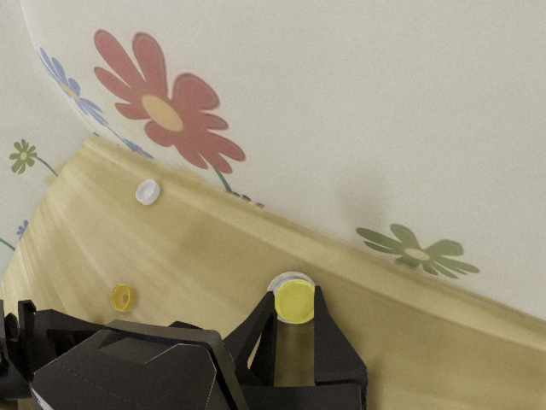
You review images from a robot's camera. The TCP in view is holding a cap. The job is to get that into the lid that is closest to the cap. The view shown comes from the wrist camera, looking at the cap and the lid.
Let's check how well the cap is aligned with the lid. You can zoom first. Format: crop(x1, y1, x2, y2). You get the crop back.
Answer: crop(220, 260, 350, 390)
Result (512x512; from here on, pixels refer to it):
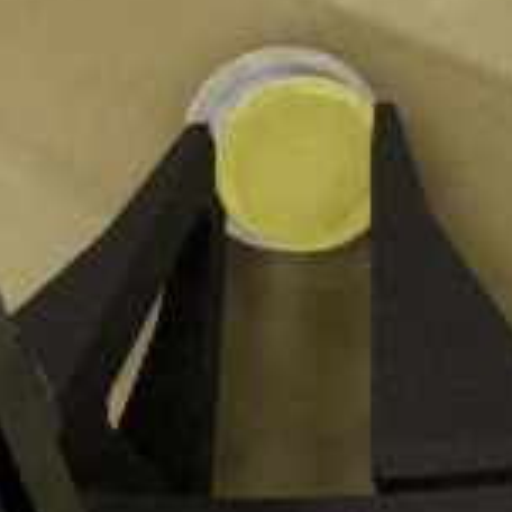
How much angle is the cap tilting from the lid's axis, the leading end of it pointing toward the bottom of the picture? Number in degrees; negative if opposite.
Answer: +5
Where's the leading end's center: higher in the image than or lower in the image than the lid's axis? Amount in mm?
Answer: lower, 6.5 mm
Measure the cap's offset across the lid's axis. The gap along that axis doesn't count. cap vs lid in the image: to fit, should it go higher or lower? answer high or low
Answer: high
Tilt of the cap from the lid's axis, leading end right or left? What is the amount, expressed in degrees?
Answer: right, 5°
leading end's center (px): [311, 171]
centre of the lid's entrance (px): [282, 145]
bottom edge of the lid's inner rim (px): [284, 243]
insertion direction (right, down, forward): [0.20, 0.49, 0.85]
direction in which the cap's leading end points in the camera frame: [0.29, 0.55, 0.78]
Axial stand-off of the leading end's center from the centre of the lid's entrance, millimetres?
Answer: Can't tell exactly from nearly end-on: roughly 5 to 25 mm. A side view would help.
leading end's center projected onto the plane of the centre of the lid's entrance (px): [316, 177]
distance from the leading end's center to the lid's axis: 9.0 mm
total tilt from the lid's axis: 7°
